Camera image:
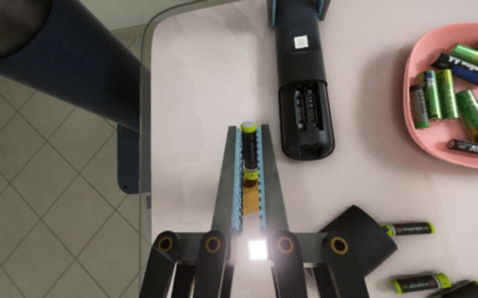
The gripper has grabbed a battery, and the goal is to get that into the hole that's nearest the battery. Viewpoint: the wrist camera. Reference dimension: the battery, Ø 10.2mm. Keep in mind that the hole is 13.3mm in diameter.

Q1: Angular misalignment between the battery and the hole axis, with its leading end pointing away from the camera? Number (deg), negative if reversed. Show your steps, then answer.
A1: Leading end at (252, 176)
30 mm back along its center line: (249, 143)
If it were straight, that would be at (250, 148)
The difference has a component of 5.2 px away from the camera
At about 1.03 px/mm, that's 5.2 / 1.03 = 5.0 mm
Its tail end leans asin(5.0 / 30) = 10° that way, so its leading end points towards the camera
So: -10
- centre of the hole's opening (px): (248, 180)
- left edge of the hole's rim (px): (239, 181)
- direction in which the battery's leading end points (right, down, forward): [0.09, 0.83, 0.56]
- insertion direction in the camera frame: [0.09, 0.72, 0.69]
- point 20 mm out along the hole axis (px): (246, 163)
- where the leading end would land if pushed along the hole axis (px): (252, 180)
